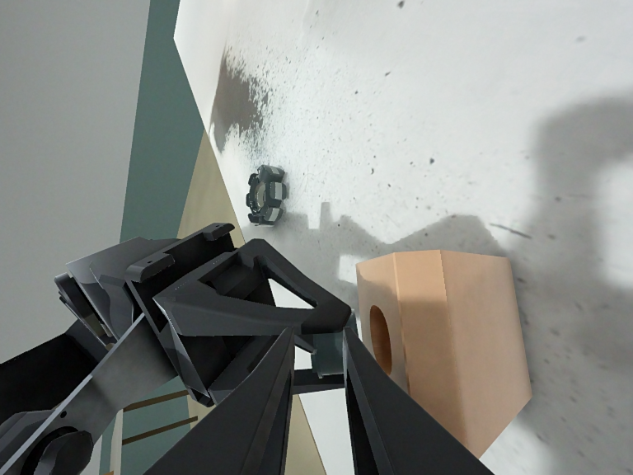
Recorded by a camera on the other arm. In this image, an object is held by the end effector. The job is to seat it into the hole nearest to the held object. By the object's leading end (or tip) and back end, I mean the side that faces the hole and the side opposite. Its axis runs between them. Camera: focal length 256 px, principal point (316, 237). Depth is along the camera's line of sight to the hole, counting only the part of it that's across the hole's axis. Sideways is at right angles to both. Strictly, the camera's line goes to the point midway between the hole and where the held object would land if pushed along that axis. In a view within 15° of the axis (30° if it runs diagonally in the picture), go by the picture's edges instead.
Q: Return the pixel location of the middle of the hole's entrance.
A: (379, 337)
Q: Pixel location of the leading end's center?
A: (358, 339)
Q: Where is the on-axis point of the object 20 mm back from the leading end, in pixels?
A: (318, 343)
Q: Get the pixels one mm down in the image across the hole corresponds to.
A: 2.3
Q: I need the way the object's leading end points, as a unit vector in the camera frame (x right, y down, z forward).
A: [0.99, -0.14, -0.09]
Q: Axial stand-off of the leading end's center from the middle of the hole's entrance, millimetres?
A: 8.2 mm
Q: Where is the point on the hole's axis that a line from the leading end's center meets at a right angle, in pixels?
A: (361, 339)
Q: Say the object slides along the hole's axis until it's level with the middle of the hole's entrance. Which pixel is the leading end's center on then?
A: (375, 337)
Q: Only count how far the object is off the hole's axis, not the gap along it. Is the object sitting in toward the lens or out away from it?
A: out
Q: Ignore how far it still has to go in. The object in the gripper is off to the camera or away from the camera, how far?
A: Away from the camera, 8.1 mm.
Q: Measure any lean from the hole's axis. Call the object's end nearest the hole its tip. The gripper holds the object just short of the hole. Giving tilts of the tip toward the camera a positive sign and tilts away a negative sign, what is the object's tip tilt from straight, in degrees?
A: +9°
